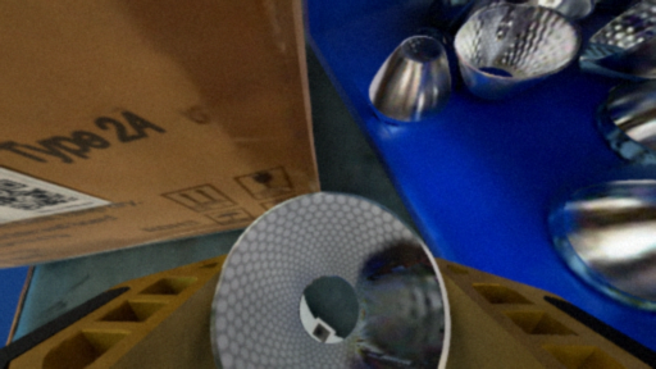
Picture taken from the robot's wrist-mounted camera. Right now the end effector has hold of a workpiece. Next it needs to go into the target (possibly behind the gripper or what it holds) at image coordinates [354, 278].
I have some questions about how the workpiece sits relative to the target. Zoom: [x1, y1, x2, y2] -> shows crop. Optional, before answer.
[180, 79, 470, 369]
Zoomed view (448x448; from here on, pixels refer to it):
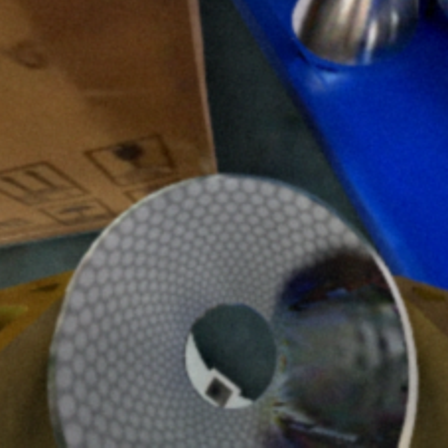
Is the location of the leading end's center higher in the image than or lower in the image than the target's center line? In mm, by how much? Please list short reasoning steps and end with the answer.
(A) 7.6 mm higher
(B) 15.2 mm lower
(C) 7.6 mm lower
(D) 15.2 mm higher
Leading end at (231, 352), target at (269, 307)
Gap along the axis ≈ 38.3 mm
Pushed straight in, it lands at (236, 347)
Its miss has a component of 39.9 px toward the bottom of the picture
Scale that way ≈ 2.63 px/mm
Offset = 39.9 / 2.63 = 15.2 mm
=> B
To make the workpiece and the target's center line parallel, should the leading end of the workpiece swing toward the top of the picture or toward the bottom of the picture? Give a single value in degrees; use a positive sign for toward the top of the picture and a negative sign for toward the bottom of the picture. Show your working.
Leading end at (231, 352)
30 mm back along its center line: (231, 335)
If it were straight, that would be at (223, 359)
The difference has a component of 24.1 px toward the top of the picture
At about 4.62 px/mm, that's 24.1 / 4.62 = 5.2 mm
Its back end leans asin(5.2 / 30) = 10° that way, so its leading end points toward the bottom of the picture
=> +10
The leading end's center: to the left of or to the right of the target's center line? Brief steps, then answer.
Leading end at (231, 352), target at (269, 307)
Gap along the axis ≈ 38.3 mm
Pushed straight in, it lands at (236, 347)
Its miss has a component of 33.9 px to the left
Scale that way ≈ 2.38 px/mm
Offset = 33.9 / 2.38 = 14.2 mm
=> left
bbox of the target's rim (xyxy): [185, 224, 356, 409]
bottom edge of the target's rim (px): (274, 410)
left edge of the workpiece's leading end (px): (178, 352)
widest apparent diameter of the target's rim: 186 px
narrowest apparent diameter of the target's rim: 169 px
